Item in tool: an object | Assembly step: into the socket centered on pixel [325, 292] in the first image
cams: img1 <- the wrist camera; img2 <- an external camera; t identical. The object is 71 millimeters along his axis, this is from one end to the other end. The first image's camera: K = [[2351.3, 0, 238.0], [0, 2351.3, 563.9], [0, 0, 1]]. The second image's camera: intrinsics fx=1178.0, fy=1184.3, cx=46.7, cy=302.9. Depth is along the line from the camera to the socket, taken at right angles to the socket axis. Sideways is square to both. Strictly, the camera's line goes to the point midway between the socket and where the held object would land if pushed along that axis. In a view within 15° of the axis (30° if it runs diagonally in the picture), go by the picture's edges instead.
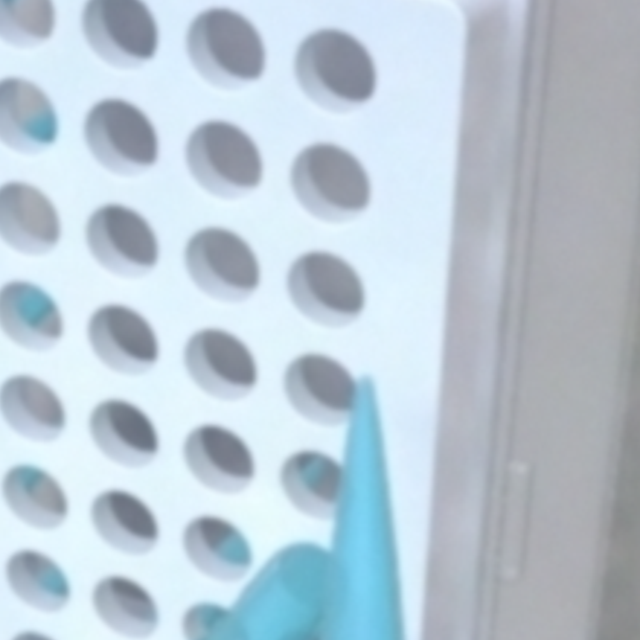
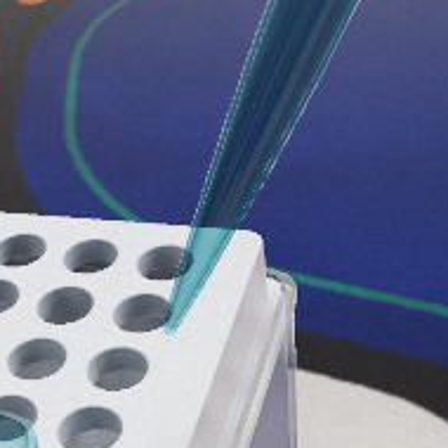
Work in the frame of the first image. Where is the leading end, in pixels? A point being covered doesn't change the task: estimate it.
[364, 381]

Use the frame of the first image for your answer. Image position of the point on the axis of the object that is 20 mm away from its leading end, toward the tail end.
[363, 516]

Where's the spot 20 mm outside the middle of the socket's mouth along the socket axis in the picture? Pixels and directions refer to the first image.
[228, 386]

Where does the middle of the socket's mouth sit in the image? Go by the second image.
[117, 368]

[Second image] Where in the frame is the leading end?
[167, 331]

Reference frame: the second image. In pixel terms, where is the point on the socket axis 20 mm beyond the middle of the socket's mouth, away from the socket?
[93, 234]

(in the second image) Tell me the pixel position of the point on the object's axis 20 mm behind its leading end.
[221, 208]

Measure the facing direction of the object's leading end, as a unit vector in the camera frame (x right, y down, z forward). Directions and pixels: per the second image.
[-0.19, 0.62, 0.76]

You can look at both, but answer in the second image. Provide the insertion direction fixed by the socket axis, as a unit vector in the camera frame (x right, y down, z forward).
[0.17, 0.77, 0.61]

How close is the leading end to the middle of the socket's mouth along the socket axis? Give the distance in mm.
9 mm

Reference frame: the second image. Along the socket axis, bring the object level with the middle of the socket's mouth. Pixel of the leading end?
[176, 391]

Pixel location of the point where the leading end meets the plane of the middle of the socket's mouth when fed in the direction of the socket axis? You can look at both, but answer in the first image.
[405, 337]

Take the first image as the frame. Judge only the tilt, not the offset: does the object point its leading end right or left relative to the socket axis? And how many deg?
21 degrees left

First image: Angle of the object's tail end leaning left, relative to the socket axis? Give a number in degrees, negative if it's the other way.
-21

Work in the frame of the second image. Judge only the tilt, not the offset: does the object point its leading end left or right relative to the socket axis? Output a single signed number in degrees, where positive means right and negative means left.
-20

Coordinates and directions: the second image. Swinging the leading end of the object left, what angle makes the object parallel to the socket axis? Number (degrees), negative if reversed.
-20
